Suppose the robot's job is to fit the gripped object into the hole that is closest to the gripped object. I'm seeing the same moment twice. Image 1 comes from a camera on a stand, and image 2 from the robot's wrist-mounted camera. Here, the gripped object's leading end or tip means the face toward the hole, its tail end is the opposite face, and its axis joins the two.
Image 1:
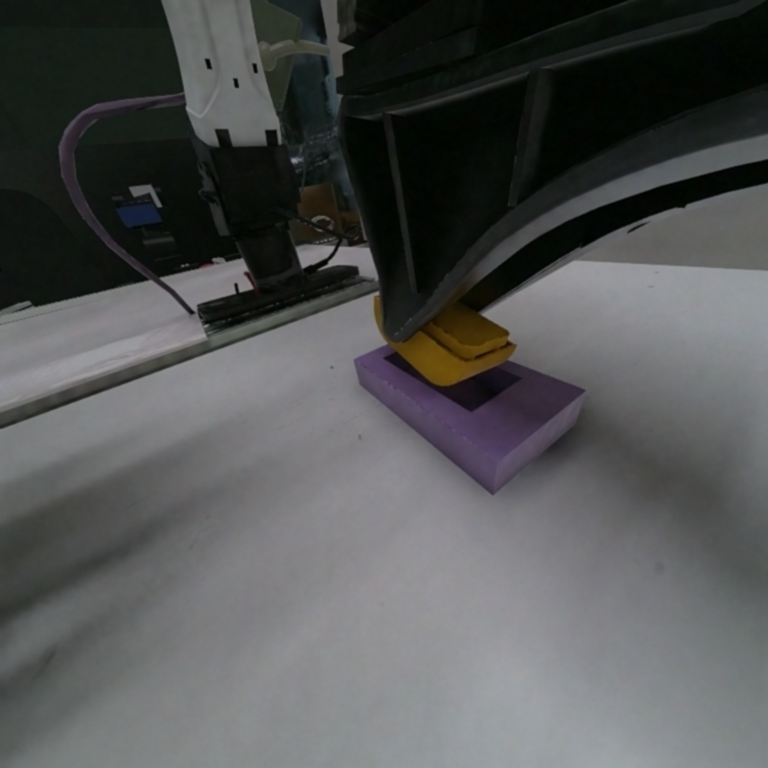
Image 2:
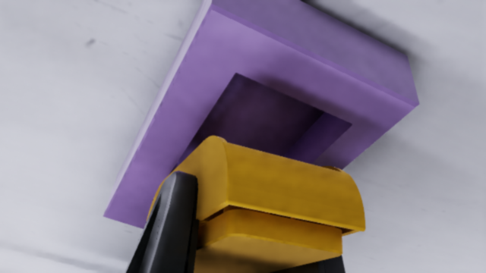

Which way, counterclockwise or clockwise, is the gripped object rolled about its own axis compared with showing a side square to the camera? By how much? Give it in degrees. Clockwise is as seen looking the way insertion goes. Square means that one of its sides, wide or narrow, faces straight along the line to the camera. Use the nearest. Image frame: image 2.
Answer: clockwise, 24 deg
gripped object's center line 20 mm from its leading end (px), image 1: [439, 316]
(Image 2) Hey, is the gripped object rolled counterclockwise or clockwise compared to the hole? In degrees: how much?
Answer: clockwise, 1 deg
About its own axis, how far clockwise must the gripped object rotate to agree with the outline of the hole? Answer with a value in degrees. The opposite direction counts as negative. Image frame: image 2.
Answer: -1
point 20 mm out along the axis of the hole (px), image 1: [442, 330]
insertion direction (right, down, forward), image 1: [0.15, 0.81, 0.56]
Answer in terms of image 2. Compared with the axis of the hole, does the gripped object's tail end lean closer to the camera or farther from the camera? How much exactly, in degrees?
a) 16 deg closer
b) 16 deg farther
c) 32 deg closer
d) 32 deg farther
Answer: b
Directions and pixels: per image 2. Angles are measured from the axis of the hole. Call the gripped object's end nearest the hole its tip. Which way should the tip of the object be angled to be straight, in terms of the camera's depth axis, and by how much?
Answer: Away from the camera, 16°
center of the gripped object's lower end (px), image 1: [430, 352]
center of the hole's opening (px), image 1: [443, 366]
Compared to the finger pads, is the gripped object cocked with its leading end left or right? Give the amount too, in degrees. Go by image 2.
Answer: 0 deg
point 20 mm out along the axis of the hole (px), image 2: [231, 227]
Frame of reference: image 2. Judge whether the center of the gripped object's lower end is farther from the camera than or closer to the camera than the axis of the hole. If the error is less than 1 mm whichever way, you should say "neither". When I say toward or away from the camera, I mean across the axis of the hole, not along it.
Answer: closer
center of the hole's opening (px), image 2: [238, 167]
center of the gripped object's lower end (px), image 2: [237, 173]
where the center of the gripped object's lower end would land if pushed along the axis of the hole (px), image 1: [431, 364]
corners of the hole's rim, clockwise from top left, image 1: [382, 358], [426, 337], [522, 378], [471, 412]
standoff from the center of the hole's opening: 0.007 m
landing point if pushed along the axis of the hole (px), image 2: [240, 152]
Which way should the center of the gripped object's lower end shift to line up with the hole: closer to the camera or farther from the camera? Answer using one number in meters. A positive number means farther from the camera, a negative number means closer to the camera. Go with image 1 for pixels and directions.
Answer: -0.003
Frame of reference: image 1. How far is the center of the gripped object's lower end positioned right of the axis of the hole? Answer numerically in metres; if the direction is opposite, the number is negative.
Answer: -0.006
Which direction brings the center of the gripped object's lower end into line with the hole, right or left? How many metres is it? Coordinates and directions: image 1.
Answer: right, 0.006 m
